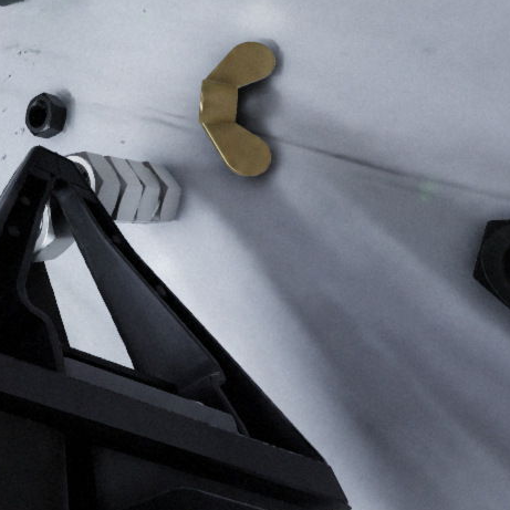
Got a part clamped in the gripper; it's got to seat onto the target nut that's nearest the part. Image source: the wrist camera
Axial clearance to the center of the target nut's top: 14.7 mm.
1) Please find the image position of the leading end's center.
(52, 213)
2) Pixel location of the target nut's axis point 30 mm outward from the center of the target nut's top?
(6, 176)
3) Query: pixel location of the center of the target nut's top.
(71, 185)
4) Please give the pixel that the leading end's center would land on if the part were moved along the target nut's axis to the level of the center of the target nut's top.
(83, 215)
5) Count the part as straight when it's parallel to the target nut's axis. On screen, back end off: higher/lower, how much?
Lower, 5°
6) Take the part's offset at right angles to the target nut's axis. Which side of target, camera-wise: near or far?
Near.
